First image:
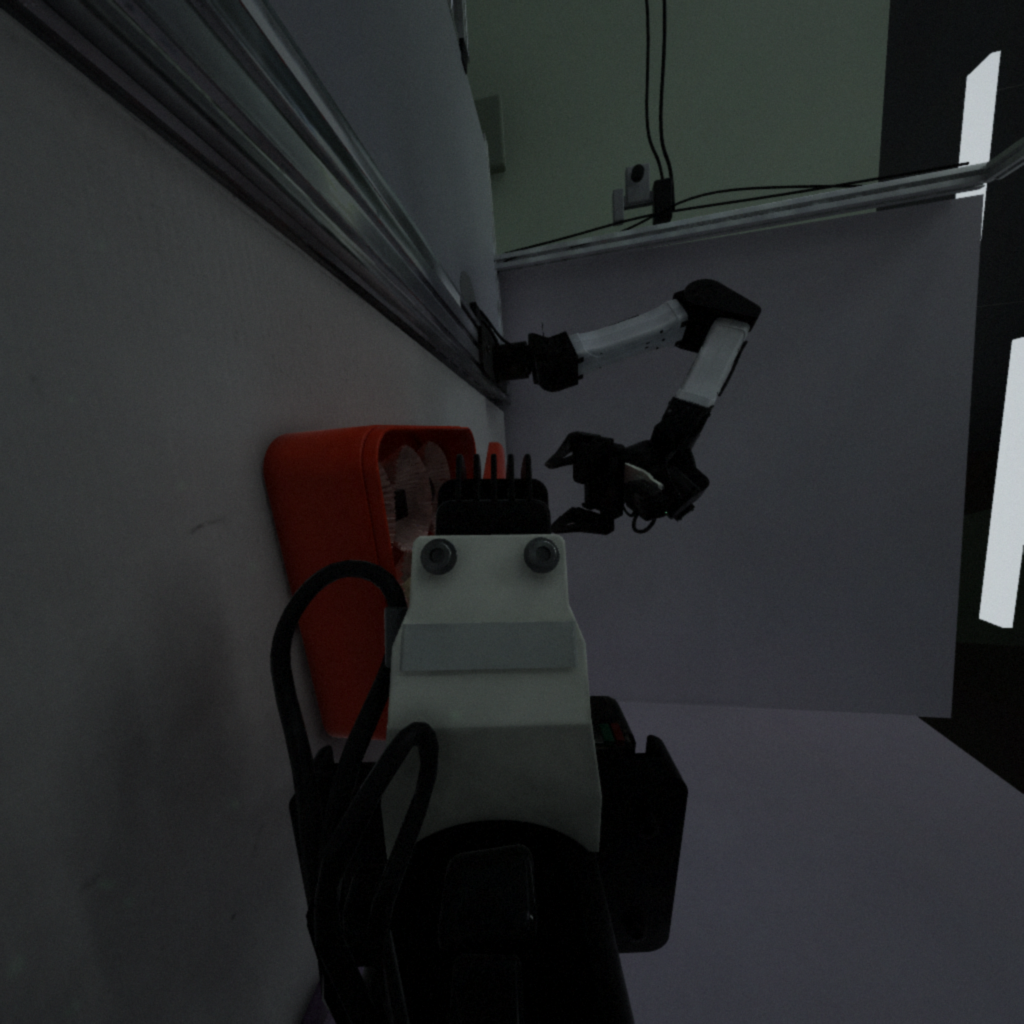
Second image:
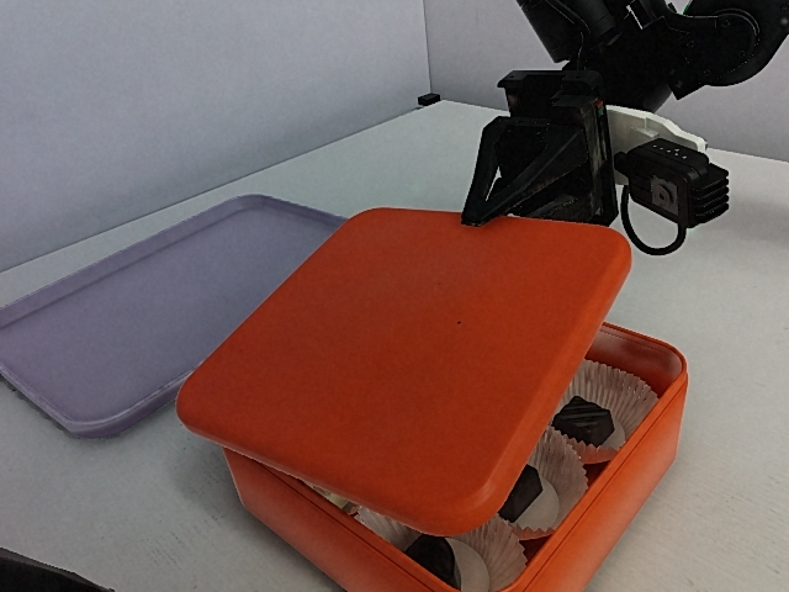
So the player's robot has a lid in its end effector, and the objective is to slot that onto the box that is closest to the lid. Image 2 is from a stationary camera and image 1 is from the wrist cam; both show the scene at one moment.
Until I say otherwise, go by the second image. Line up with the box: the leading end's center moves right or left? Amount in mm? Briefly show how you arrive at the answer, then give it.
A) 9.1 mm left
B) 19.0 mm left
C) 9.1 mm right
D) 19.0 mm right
Leading end at [404, 331], box at [447, 383]
Gap along the axis ≈ 23.7 mm
Pushed straight on, it lands at [408, 368]
Its miss has a component of 36.4 px left
Scale that way ≈ 1.92 px/mm
Offset = 36.4 / 1.92 = 19.0 mm
=> D
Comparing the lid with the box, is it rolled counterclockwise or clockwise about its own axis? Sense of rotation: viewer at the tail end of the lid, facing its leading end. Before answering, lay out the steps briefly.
Across its leading end, its midline runs from [290, 475] to [487, 226]
Matched to the box, that would run from [271, 465] to [505, 229]
So it's rolled about 8° counterclockwise
=> Counterclockwise
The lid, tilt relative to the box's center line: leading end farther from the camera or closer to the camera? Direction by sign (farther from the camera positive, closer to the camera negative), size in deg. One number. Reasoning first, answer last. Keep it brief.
If it were straight, the lid would be seen about 55° from end-on
It's seen about 51° from end-on
Its tail end leans 55 - 51 = 4° closer to the camera, so its leading end points farther from the camera
=> 4
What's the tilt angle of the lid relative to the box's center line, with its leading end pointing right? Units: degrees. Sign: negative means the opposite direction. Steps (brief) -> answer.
Leading end at [404, 331]
10 mm back along its center line: [398, 317]
If it were straight, that would be at [401, 315]
The difference has a component of 3.6 px left
At about 1.98 px/mm, that's 3.6 / 1.98 = 1.8 mm
Its tail end leans asin(1.8 / 10) = 10° that way, so its leading end points right
=> 10
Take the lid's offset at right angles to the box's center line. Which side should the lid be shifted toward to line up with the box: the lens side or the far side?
the lens side
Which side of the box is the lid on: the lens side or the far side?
the far side
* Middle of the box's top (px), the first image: [455, 551]
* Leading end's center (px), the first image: [489, 579]
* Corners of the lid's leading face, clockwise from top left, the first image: [489, 437], [494, 607], [489, 795], [477, 506]
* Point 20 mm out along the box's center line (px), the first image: [481, 550]
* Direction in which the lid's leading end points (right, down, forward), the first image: [-1.00, 0.02, -0.03]
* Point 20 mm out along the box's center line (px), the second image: [444, 351]
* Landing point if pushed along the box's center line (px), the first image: [459, 580]
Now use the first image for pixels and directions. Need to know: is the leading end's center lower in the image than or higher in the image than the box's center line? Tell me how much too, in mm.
Lower, 22.2 mm
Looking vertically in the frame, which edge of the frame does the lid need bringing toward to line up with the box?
The top edge
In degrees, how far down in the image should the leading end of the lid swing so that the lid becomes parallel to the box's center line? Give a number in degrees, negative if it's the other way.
0
